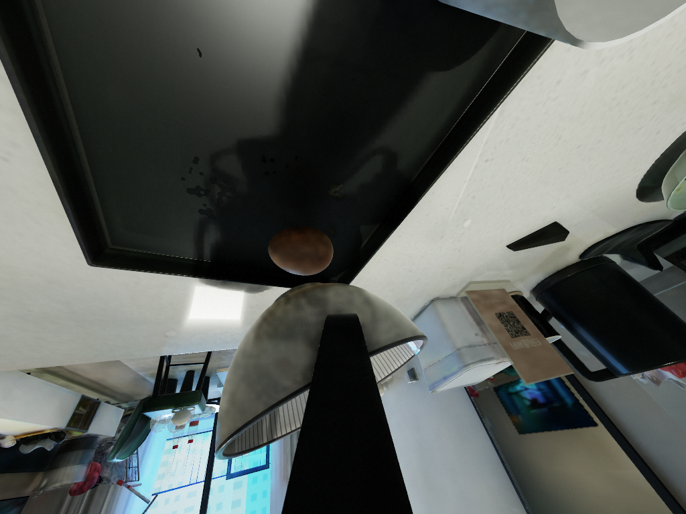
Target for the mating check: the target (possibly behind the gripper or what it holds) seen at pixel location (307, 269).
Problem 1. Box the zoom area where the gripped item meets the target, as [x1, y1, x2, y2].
[190, 240, 340, 390]
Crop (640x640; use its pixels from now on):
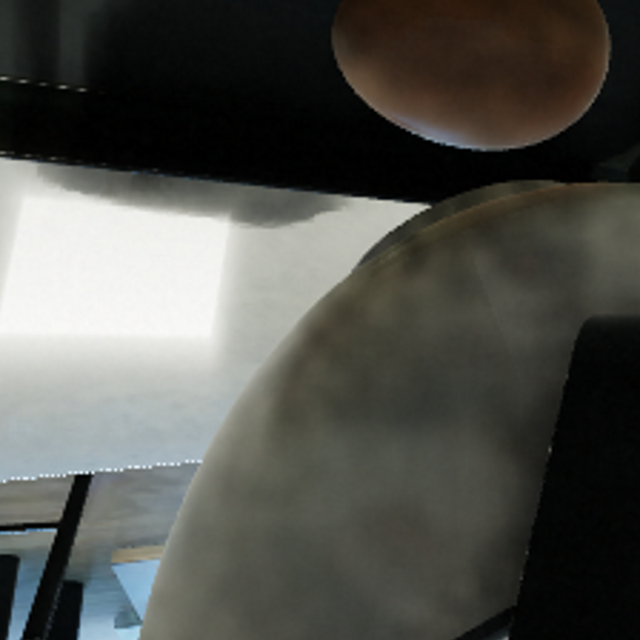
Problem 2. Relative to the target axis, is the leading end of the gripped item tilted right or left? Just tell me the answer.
Left
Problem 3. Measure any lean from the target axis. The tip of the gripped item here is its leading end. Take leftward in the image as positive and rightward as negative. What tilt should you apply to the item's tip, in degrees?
-14°
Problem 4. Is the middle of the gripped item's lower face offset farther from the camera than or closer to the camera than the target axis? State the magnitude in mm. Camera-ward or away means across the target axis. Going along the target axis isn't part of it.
Farther, 0.8 mm
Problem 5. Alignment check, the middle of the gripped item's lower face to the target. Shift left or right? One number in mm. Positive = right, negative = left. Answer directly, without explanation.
+6.4
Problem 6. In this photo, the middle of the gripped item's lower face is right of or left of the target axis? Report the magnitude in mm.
Left, 6.4 mm
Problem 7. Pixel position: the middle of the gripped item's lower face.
(477, 267)
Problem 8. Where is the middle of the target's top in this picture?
(500, 124)
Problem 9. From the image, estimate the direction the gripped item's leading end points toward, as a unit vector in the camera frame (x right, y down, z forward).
[-0.43, -0.69, 0.58]
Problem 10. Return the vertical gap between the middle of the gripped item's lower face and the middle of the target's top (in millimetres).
29.8 mm
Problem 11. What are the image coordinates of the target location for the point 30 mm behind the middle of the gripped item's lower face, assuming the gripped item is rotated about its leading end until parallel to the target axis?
(491, 444)
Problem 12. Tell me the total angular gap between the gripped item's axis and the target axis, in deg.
14 degrees
